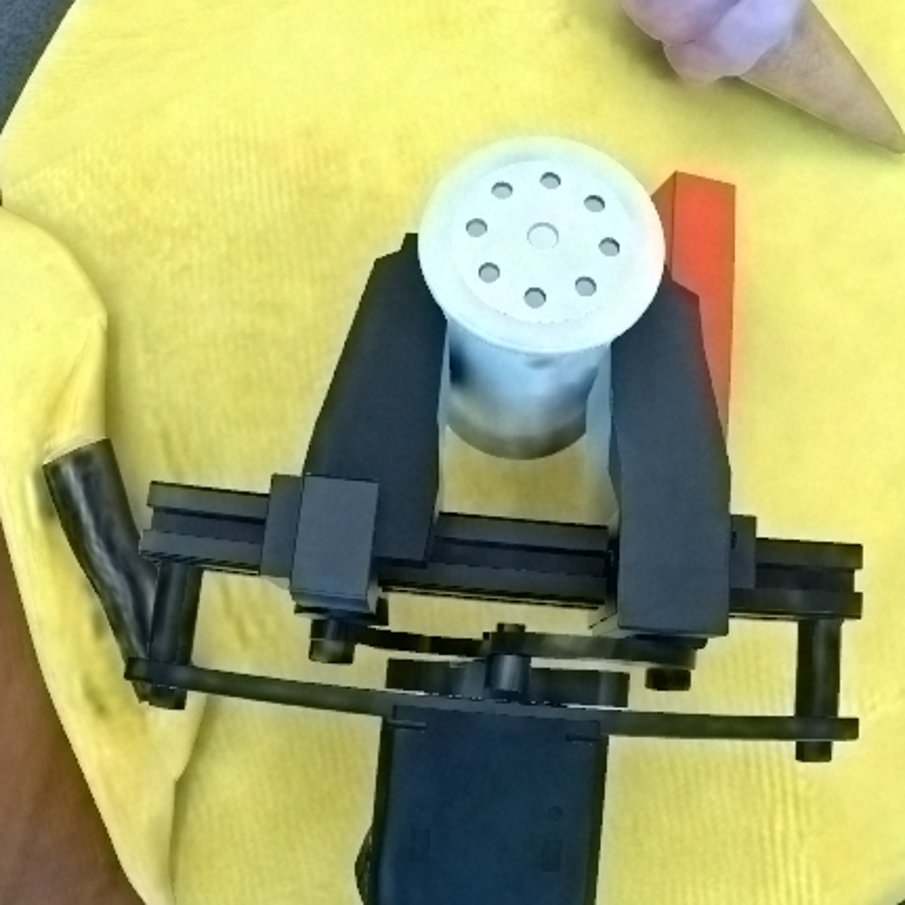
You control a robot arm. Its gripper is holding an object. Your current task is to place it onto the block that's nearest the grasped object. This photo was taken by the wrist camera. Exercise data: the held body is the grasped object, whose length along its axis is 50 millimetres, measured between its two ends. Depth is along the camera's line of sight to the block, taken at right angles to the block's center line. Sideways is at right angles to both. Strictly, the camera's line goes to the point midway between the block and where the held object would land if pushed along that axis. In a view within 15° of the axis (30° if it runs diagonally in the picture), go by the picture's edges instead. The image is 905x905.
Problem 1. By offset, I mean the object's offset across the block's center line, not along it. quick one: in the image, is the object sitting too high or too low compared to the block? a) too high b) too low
a
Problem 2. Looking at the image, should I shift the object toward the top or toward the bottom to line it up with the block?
Shift it toward the bottom of the image.
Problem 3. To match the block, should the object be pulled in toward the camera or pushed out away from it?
Pushed out
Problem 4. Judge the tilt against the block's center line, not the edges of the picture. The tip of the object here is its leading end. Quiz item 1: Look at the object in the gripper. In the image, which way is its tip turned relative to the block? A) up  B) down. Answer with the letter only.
B
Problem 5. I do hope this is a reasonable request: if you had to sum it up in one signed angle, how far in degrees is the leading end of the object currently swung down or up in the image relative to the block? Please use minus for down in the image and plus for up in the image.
-11°
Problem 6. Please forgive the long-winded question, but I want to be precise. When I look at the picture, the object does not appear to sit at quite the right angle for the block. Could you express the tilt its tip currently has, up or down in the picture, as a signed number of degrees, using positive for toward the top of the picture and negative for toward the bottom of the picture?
-11°
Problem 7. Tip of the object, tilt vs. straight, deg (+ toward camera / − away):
-5°
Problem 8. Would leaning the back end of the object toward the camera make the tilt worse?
Yes
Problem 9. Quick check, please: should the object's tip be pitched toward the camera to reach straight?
Yes
